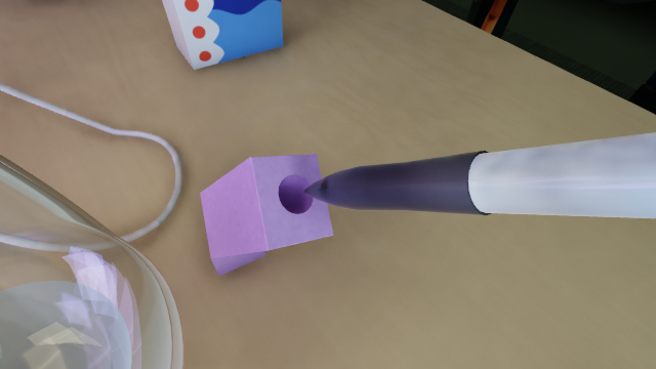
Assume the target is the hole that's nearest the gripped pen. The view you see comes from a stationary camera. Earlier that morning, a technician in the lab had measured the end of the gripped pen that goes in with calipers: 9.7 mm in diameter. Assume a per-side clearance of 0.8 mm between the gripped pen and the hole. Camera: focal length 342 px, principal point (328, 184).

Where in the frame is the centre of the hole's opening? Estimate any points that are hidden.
(296, 194)
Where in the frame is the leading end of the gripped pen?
(306, 190)
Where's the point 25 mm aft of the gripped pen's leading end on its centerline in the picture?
(369, 187)
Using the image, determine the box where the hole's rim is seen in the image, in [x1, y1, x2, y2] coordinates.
[278, 174, 313, 214]
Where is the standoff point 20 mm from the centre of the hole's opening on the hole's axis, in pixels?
(337, 178)
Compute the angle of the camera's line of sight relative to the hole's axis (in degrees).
32
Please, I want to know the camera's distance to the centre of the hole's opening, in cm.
9.8 cm
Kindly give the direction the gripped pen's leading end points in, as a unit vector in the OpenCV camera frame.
[-0.58, 0.04, 0.81]
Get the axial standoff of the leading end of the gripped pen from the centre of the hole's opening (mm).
6.2
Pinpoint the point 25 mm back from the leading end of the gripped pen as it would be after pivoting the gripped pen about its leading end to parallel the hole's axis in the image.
(367, 167)
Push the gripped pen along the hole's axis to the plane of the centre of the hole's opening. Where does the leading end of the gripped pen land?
(295, 195)
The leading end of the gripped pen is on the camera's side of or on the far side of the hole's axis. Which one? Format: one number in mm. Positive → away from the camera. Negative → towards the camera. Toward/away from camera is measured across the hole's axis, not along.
-0.4
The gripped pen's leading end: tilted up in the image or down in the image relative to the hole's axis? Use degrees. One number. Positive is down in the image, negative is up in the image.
-10
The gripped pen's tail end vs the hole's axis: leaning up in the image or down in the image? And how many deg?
10 degrees down
